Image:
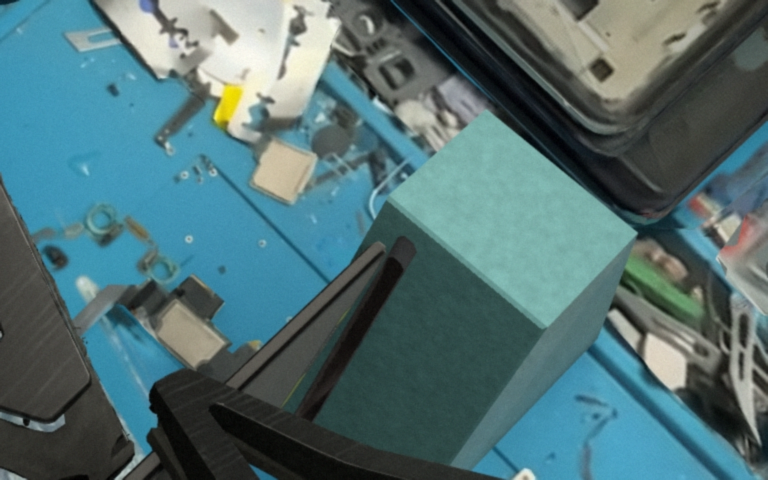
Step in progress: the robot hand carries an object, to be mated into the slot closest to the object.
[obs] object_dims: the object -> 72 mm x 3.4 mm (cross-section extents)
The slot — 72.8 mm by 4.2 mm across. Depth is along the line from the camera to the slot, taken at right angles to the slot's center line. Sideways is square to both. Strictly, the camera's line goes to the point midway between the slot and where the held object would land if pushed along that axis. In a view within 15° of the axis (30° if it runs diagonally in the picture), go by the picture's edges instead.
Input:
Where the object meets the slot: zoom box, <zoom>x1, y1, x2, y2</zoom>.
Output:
<zoom>60, 60, 480, 480</zoom>
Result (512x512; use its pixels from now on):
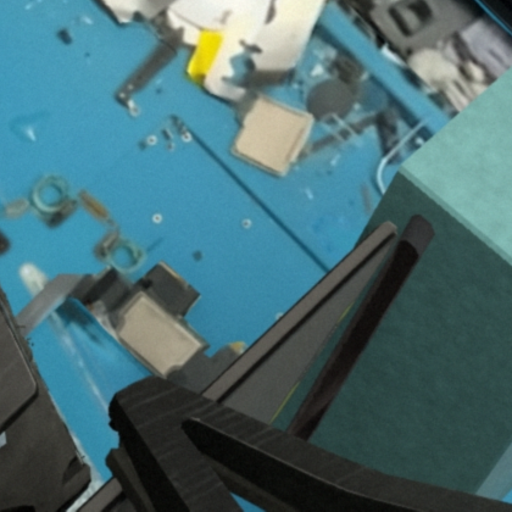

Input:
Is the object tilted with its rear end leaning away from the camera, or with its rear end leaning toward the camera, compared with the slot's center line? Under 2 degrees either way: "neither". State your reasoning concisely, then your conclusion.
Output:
Leading end at (314, 347)
20 mm back along its center line: (266, 394)
If it were straight, that would be at (249, 407)
The difference has a component of 17.9 px toward the camera
At about 3.42 px/mm, that's 17.9 / 3.42 = 5.2 mm
Its rear end leans asin(5.2 / 20) = 15° that way, so its leading end points away from the camera
So: Toward

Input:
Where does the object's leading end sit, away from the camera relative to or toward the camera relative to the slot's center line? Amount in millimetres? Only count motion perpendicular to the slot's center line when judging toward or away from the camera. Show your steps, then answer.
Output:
Leading end at (314, 347), slot at (343, 359)
Gap along the axis ≈ 7.9 mm
Pushed straight in, it lands at (339, 323)
Its miss has a component of 21.2 px toward the camera
Scale that way ≈ 3.42 px/mm
Offset = 21.2 / 3.42 = 6.2 mm
So: 6.2 mm toward

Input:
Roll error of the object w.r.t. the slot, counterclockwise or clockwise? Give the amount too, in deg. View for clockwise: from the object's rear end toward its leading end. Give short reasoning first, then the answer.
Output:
Across its leading end, its midline runs from (307, 341) to (321, 352)
Matched to the slot, that would run from (307, 341) to (321, 352)
So it's rolled about 0°
So: 0 degrees
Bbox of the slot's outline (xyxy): [273, 237, 420, 469]
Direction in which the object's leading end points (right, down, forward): [0.40, -0.38, 0.83]
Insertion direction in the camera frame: [0.56, -0.50, 0.66]
